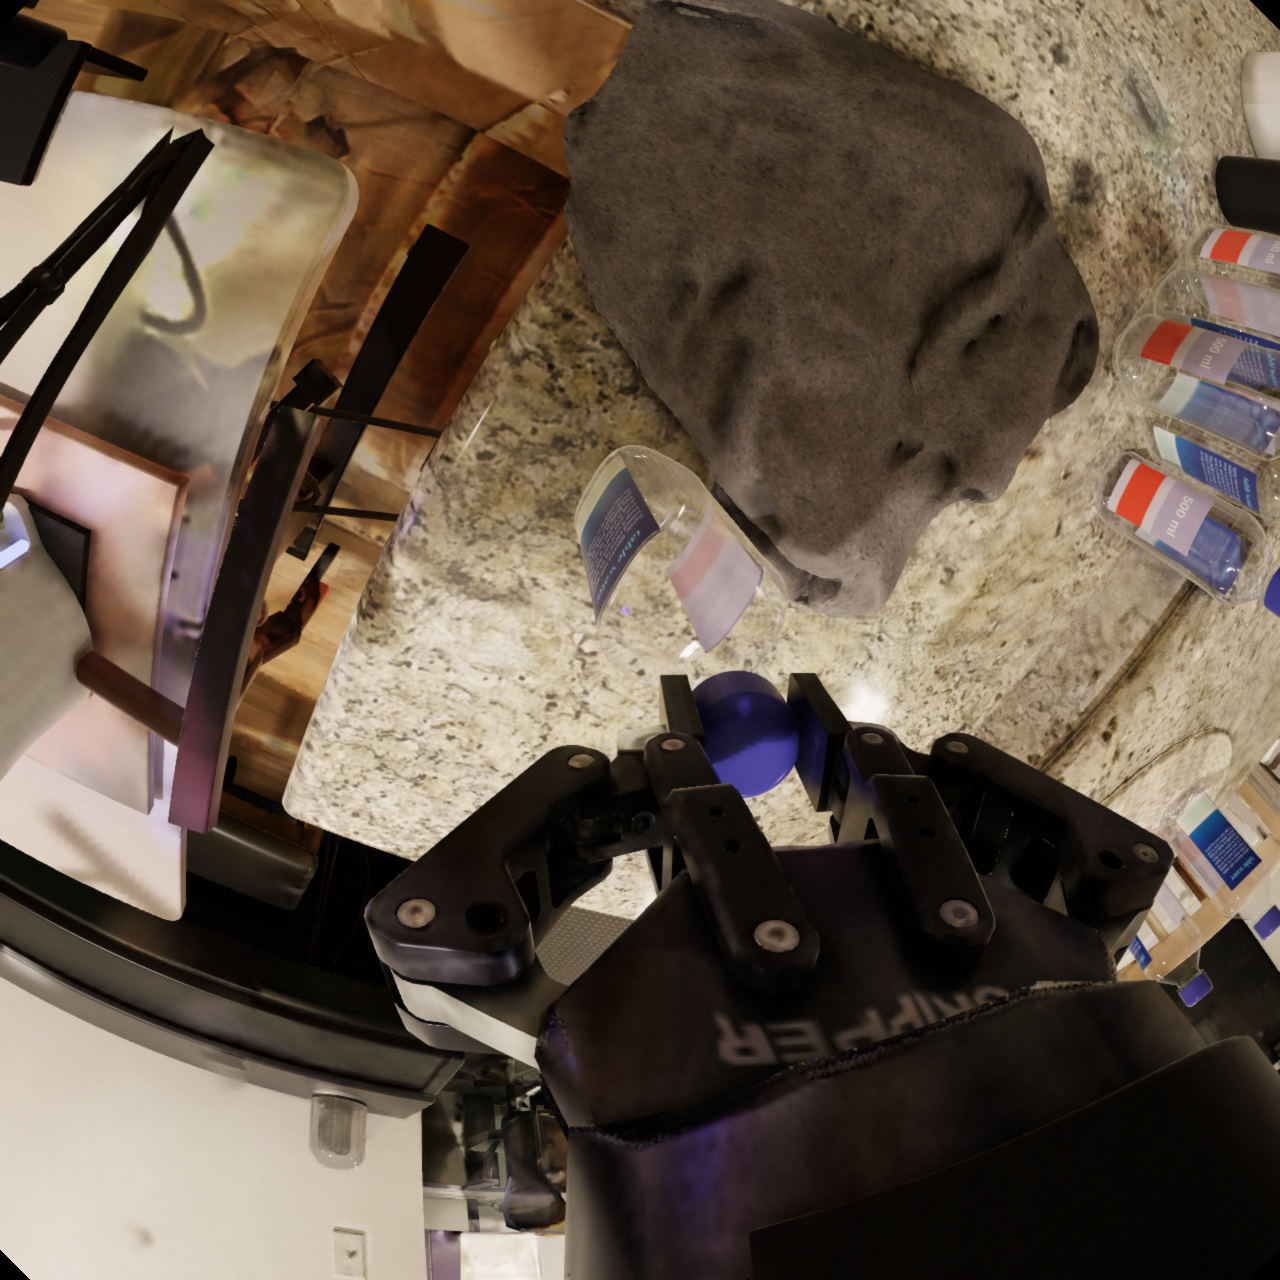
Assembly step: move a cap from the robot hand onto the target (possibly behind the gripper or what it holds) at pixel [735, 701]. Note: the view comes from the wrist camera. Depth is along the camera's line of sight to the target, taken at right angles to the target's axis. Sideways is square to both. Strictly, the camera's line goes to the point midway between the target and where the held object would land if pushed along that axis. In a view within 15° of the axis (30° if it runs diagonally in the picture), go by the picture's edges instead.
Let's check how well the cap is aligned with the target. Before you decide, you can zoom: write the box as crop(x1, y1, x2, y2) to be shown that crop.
crop(640, 660, 810, 830)
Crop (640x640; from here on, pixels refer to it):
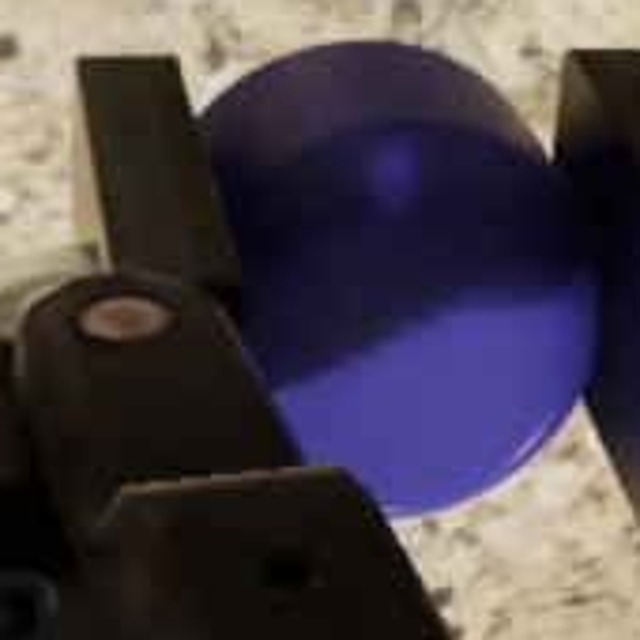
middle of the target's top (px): (360, 157)
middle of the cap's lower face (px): (350, 234)
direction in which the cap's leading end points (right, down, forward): [-0.04, -0.27, 0.96]
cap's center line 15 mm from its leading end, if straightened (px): (409, 368)
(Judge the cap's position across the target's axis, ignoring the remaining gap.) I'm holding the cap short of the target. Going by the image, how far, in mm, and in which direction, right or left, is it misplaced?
3.1 mm, left
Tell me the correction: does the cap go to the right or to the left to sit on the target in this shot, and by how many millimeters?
To the right, 3.1 millimeters
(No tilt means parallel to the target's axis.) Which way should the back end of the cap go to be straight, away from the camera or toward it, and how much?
Away from the camera, 18 degrees.
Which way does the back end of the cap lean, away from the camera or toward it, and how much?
Toward the camera, 18 degrees.
